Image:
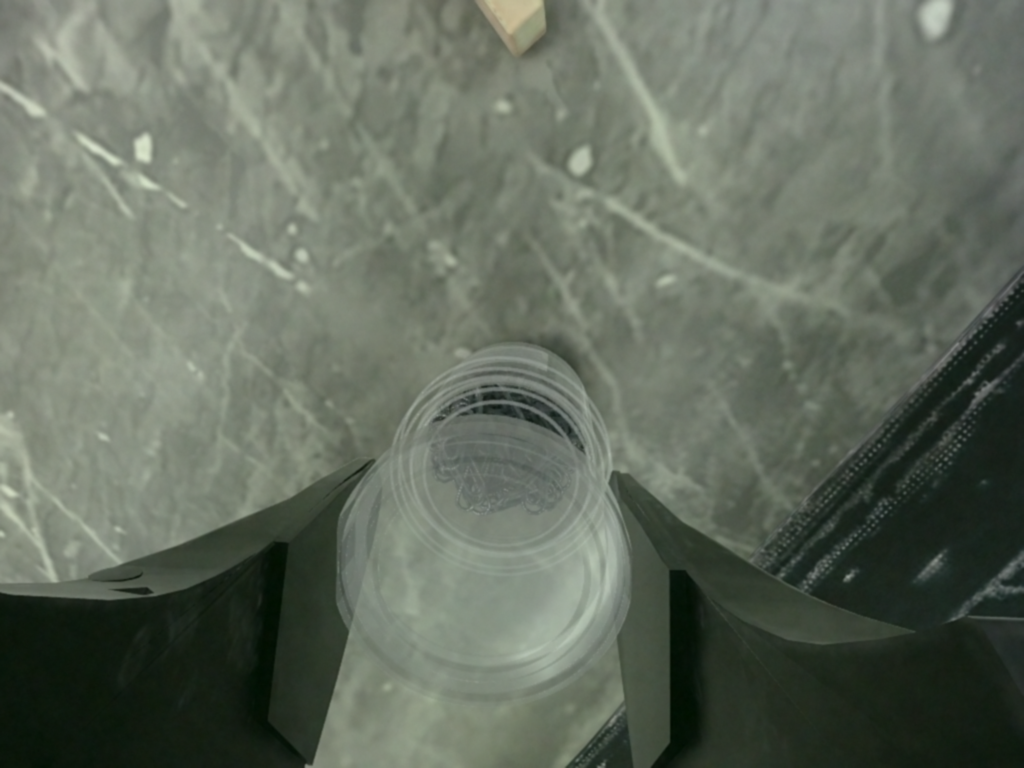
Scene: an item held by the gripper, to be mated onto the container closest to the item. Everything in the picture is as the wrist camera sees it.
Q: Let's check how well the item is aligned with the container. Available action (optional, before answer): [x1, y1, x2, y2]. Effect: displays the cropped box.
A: [290, 298, 760, 768]
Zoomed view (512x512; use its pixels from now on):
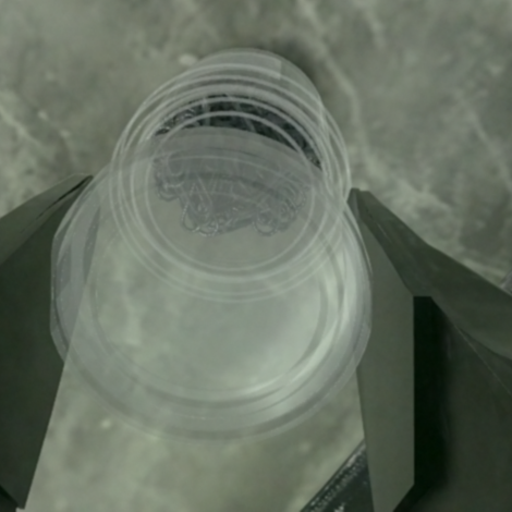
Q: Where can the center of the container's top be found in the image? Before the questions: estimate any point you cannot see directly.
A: (228, 195)
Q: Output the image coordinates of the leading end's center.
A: (212, 272)
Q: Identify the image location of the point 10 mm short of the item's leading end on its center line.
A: (208, 298)
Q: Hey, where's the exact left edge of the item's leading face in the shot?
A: (64, 240)
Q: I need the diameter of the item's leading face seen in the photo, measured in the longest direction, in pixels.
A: 302 px
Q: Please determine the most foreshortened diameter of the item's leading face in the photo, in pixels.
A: 277 px
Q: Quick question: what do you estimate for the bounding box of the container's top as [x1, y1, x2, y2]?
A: [129, 97, 330, 285]
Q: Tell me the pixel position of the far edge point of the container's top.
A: (209, 282)
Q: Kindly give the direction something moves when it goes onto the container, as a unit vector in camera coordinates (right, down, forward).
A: [0.07, -0.25, 0.96]
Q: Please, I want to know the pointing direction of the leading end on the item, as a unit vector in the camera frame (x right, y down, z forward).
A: [0.04, -0.21, 0.98]
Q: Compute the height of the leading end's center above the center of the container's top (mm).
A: 32.3 mm
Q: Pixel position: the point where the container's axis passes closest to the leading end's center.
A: (213, 262)
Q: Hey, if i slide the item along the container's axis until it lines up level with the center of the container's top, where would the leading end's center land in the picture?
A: (227, 203)
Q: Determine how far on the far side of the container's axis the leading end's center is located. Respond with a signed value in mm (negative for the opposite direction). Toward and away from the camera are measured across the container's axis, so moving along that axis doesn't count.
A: 2.1
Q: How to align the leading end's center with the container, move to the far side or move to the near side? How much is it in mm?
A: near side, 2.1 mm
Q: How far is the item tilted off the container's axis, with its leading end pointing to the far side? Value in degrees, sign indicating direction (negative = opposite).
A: 3
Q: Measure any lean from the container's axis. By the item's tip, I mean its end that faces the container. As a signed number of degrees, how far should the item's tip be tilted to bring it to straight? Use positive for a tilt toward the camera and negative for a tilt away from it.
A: +3°
